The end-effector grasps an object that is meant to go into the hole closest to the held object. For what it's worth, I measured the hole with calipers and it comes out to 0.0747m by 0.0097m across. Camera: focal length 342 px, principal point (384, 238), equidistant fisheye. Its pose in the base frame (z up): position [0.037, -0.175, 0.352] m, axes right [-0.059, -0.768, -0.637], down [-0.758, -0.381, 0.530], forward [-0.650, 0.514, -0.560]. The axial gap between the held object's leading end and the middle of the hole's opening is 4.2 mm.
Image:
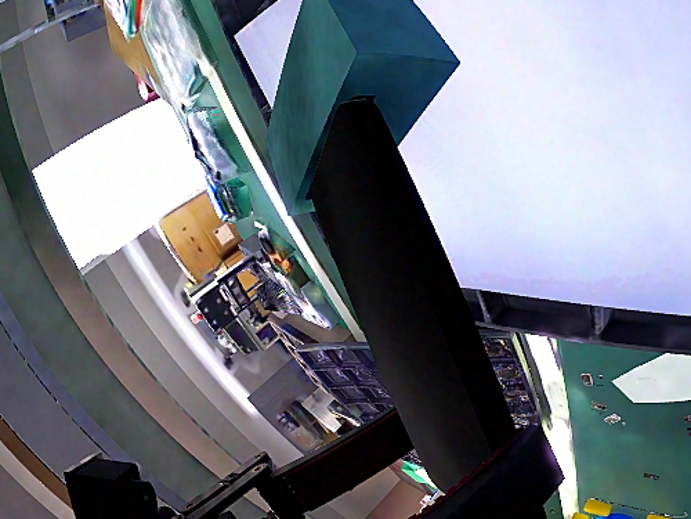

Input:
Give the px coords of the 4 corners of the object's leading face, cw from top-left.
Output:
(337, 98), (363, 95), (326, 183), (309, 187)
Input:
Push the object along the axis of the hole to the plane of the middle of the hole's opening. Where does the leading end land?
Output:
(327, 141)
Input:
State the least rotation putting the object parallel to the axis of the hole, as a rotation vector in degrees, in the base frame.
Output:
[-1, 3, 4]
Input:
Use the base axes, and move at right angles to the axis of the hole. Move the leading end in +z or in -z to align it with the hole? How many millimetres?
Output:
5.7 mm -z
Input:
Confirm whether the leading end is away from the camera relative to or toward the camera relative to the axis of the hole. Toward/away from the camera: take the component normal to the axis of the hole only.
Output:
Toward
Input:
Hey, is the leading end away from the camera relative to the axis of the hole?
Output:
No
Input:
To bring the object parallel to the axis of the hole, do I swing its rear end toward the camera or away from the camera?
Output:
Toward
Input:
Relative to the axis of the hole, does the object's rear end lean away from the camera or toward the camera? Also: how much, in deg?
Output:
5 degrees away
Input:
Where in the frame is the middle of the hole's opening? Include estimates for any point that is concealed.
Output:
(332, 156)
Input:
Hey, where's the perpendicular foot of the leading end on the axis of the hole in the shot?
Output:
(335, 164)
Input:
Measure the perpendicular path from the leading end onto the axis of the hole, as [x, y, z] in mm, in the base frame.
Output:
[-10.9, 5.1, -5.7]
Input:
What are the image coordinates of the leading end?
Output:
(330, 149)
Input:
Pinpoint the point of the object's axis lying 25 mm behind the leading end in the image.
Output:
(353, 206)
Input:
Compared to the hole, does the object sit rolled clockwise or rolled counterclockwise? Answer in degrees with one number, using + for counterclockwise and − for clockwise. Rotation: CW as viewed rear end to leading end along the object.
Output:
+7
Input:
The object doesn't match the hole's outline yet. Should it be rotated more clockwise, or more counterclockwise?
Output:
It should be rotated more clockwise.
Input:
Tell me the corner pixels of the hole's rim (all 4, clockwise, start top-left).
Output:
(351, 96), (375, 95), (321, 197), (304, 200)
